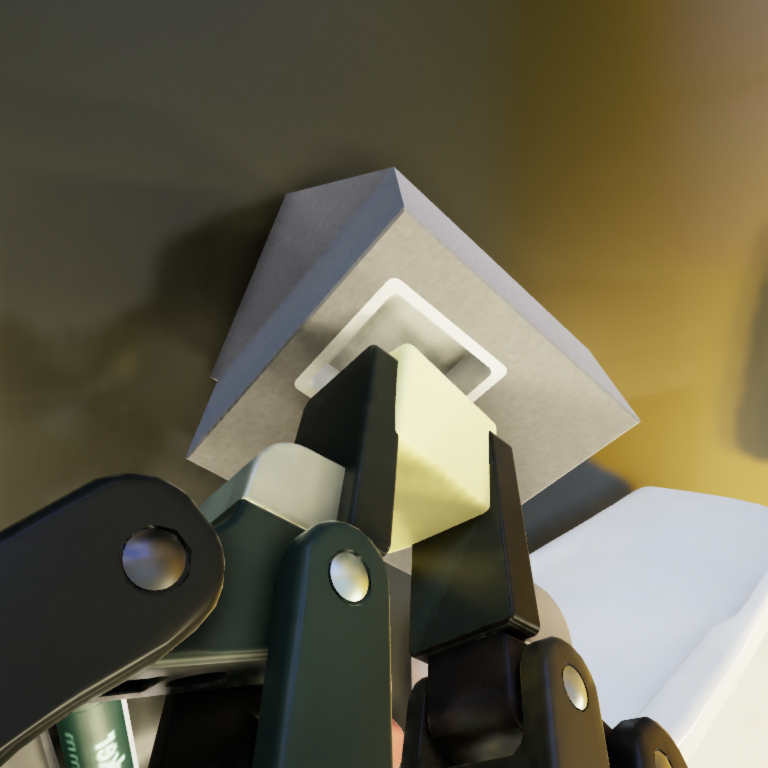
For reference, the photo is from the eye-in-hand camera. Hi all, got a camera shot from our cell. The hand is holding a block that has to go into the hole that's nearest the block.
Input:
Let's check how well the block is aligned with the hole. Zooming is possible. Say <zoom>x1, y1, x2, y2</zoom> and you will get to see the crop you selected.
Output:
<zoom>220, 230, 550, 560</zoom>
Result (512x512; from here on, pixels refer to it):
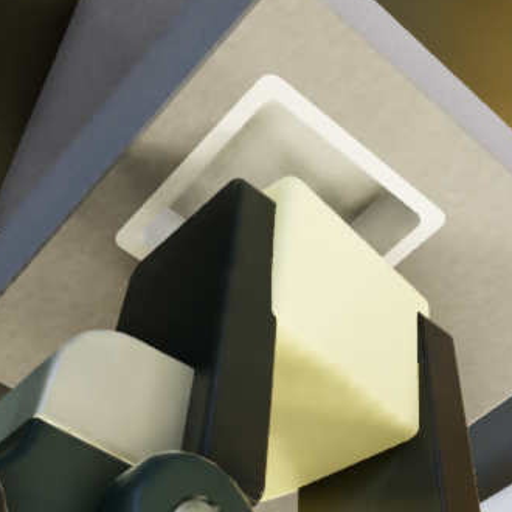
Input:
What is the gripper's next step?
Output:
Tilt the block's rear end 11° to the right and 9° nearer to the camera, pivoting on its leading end. Twist it 6° anticlockwise, as seen from its rear end. Move the block 3 mm nearer to the camera. Then guide it straight in.
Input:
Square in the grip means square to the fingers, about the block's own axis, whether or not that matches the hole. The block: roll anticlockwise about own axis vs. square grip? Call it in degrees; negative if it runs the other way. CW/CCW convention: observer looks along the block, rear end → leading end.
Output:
-7
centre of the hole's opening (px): [280, 229]
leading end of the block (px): [283, 281]
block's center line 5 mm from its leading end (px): [279, 310]
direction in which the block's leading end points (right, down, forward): [0.13, -0.70, 0.70]
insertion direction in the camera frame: [-0.04, -0.56, 0.82]
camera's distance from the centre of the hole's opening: 10.8 cm
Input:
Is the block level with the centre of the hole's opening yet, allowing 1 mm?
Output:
no
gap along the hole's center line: 8 mm
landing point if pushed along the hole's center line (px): [279, 246]
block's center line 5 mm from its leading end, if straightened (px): [286, 305]
